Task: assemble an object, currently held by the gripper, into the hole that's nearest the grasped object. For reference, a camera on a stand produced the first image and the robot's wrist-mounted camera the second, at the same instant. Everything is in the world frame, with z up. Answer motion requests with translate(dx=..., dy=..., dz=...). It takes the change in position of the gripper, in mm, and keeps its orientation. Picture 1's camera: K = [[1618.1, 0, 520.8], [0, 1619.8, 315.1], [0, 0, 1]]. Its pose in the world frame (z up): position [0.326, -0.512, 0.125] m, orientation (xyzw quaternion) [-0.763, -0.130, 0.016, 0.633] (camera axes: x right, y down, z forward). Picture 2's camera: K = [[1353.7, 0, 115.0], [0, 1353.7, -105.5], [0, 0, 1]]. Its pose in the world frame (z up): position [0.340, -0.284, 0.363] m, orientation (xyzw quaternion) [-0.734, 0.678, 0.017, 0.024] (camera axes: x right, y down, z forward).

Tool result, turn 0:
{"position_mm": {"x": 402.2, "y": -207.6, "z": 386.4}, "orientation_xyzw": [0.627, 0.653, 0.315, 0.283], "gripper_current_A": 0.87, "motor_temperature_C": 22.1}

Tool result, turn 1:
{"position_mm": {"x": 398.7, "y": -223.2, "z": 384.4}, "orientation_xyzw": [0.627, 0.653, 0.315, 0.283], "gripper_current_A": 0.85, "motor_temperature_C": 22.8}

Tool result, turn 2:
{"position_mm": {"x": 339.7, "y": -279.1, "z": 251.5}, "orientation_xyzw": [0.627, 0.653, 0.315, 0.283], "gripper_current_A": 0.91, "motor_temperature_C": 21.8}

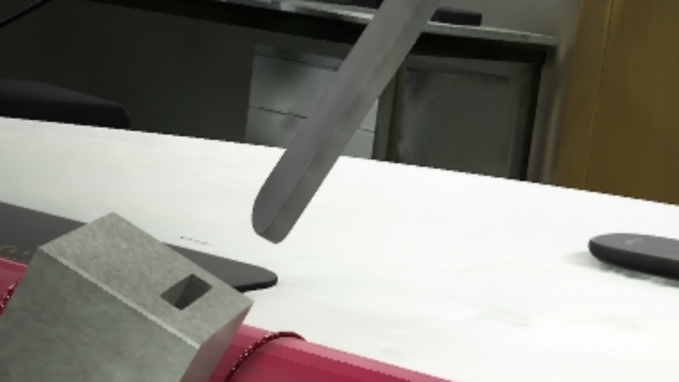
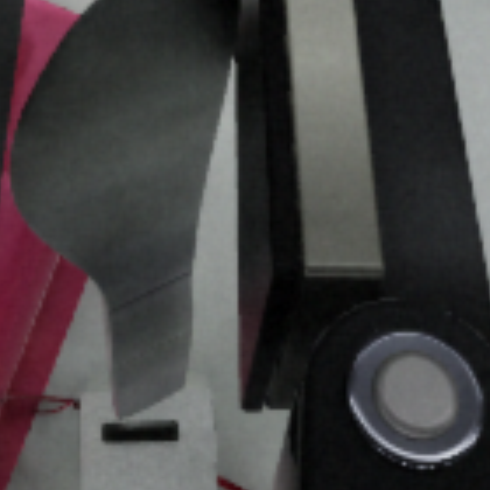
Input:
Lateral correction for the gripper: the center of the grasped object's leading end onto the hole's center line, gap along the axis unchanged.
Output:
translate(dx=-5.1, dy=1.4, dz=2.3)
